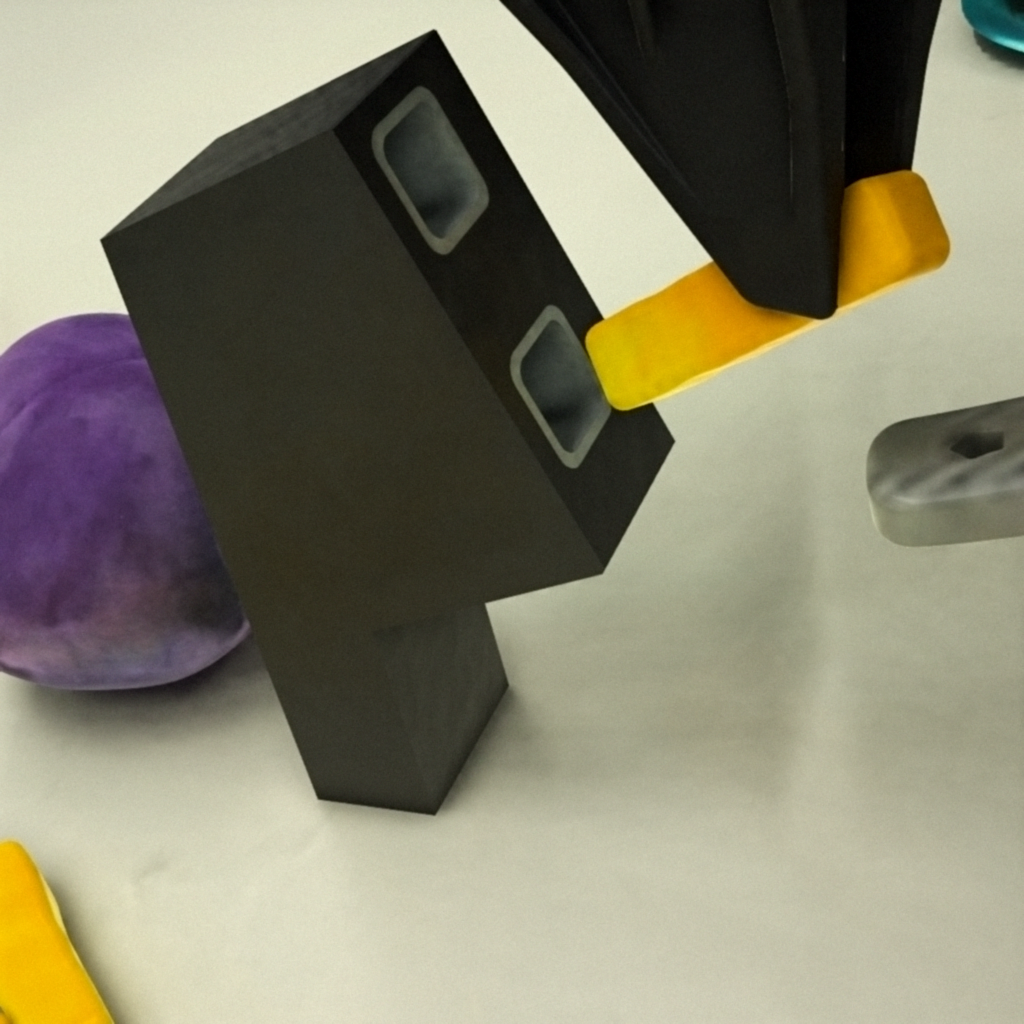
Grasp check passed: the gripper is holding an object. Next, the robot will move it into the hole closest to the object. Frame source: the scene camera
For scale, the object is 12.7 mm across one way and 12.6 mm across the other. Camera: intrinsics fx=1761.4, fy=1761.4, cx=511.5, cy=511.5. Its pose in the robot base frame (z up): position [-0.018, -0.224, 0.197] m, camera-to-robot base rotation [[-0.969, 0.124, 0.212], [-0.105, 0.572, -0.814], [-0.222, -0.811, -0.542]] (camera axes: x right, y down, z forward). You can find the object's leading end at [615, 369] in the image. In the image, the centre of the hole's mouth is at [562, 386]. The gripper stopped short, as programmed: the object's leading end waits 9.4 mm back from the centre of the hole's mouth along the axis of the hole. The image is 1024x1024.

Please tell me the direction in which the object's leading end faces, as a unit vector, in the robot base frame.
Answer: [0.79, -0.37, -0.49]
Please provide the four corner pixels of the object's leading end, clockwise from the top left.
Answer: [574, 338], [624, 325], [654, 399], [605, 415]
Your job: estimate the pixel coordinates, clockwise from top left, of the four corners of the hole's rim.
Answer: [554, 313], [606, 401], [569, 460], [514, 370]
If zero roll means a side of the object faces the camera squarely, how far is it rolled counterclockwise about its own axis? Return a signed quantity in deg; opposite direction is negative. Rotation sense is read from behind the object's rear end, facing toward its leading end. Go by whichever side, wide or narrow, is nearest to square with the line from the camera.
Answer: -7
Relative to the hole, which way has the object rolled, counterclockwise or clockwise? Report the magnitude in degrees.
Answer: Clockwise, 25°
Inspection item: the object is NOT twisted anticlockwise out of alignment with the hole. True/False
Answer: True
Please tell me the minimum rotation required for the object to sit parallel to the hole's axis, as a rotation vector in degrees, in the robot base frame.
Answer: [-1, -11, 7]
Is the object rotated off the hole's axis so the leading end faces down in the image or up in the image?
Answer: Down
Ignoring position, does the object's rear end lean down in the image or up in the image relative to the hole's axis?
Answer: Up
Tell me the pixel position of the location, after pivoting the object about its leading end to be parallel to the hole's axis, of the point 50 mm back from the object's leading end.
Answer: [952, 258]
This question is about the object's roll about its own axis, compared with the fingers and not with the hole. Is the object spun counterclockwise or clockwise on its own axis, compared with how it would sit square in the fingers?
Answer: Clockwise
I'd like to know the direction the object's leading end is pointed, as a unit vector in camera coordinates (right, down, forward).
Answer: [-0.62, 0.28, 0.73]
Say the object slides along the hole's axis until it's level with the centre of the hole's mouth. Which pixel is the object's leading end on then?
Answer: [560, 387]
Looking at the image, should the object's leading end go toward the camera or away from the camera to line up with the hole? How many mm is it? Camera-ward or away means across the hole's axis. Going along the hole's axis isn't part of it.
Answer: Away, 1 mm
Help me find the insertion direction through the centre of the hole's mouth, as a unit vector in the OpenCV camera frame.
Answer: [-0.78, 0.22, 0.58]
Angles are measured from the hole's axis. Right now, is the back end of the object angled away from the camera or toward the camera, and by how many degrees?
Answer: Toward the camera, 11 degrees
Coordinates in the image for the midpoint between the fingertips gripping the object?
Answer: [814, 297]
